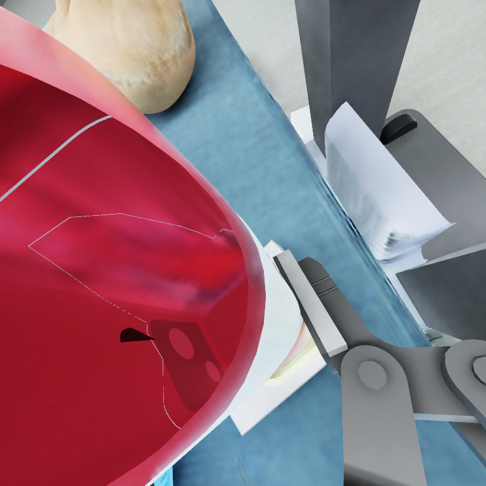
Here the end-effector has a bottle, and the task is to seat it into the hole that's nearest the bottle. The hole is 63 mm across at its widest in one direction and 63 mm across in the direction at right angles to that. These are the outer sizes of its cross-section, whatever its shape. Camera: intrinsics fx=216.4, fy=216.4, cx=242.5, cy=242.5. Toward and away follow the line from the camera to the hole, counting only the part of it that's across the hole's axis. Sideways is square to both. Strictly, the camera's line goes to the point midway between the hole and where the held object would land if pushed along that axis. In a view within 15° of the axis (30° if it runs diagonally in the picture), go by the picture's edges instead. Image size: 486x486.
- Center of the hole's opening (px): (268, 321)
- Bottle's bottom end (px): (255, 323)
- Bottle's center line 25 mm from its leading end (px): (244, 321)
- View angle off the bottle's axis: 15 degrees
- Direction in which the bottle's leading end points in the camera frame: [0.31, 0.37, 0.88]
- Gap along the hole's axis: 13.3 mm
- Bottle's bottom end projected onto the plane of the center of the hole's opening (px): (261, 320)
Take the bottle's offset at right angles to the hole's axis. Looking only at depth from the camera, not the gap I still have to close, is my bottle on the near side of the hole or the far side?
It's on the far side.
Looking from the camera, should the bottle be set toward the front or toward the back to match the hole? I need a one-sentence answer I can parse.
It should be set toward the front.
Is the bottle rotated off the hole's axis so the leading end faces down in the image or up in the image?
Down
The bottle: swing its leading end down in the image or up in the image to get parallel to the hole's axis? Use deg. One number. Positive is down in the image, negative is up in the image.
-7
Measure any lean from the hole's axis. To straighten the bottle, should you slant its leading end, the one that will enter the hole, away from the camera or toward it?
toward
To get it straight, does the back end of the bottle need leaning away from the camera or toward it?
Away from the camera
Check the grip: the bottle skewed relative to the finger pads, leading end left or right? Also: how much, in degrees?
0 degrees
